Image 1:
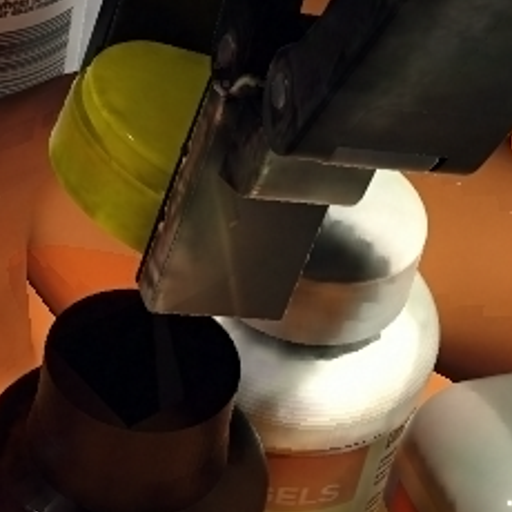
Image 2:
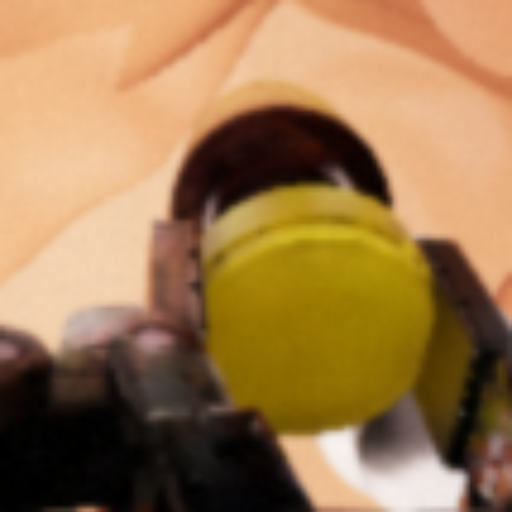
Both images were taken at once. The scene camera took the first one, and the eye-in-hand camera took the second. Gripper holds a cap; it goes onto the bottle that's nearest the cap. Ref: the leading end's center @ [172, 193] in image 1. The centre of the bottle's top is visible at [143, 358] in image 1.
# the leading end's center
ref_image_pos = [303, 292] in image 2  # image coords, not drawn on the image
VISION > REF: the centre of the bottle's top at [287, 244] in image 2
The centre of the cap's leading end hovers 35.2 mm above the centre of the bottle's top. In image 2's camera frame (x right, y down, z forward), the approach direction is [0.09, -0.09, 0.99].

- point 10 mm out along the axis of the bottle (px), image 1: [151, 314]
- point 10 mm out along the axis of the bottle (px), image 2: [290, 256]
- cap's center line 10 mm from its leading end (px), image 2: [310, 328]
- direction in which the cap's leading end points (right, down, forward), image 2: [0.03, -0.41, 0.91]
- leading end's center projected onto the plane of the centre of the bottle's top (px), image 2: [291, 244]
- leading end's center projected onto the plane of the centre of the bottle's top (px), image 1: [141, 355]
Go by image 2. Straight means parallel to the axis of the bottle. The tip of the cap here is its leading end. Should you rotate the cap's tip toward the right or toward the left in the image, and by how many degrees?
Toward the right, 3.4°
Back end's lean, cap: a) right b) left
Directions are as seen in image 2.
a
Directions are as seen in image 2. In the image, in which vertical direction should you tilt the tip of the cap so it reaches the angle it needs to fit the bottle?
Down
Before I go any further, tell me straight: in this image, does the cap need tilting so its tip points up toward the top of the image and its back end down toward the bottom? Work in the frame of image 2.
No
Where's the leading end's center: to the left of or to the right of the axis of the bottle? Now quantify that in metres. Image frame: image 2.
0.0007 m right
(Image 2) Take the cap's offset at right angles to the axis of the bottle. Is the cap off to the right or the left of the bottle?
It's off to the right.
